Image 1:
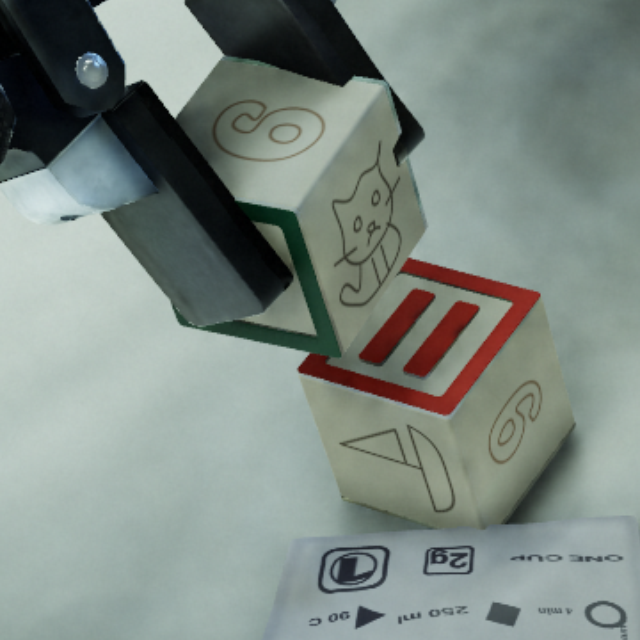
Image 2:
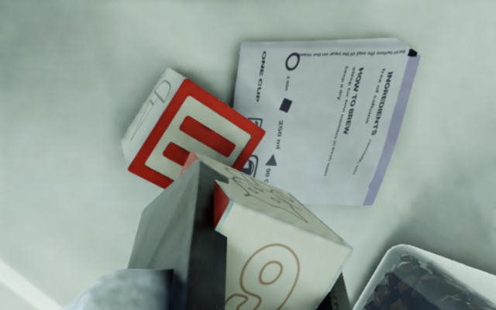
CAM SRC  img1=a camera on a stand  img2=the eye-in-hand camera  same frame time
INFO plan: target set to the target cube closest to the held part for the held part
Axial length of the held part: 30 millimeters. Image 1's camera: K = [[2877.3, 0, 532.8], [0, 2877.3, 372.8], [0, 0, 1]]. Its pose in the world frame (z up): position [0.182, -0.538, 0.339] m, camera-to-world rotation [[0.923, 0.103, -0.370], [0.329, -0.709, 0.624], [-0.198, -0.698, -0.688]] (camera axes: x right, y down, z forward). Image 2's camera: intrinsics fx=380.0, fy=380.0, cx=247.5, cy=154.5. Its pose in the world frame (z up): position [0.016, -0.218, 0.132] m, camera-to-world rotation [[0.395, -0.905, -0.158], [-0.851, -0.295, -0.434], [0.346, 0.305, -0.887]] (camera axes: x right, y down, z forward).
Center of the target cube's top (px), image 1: [418, 330]
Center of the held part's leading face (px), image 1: [304, 276]
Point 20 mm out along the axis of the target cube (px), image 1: [389, 238]
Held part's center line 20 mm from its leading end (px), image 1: [273, 180]
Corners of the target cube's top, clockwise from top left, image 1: [390, 250], [543, 290], [448, 416], [293, 370]
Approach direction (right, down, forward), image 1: [0.20, 0.70, 0.69]
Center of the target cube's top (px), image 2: [200, 150]
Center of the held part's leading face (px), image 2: [216, 222]
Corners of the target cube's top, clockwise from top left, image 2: [185, 76], [268, 131], [213, 214], [125, 171]
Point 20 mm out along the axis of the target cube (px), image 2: [220, 175]
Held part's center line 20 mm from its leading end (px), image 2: [242, 265]
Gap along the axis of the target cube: 16 mm
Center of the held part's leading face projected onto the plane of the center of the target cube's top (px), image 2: [201, 197]
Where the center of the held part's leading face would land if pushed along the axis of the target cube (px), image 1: [329, 348]
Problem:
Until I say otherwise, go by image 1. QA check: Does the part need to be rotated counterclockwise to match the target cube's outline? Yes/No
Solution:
No
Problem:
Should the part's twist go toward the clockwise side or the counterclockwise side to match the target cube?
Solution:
clockwise
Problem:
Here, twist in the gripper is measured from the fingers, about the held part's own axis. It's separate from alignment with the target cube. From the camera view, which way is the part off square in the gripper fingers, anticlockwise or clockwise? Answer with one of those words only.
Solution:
anticlockwise
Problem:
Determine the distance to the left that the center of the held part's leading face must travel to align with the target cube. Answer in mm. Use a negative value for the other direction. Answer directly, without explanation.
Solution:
-14
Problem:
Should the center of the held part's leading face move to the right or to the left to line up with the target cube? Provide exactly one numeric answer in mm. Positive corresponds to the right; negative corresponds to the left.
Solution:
14
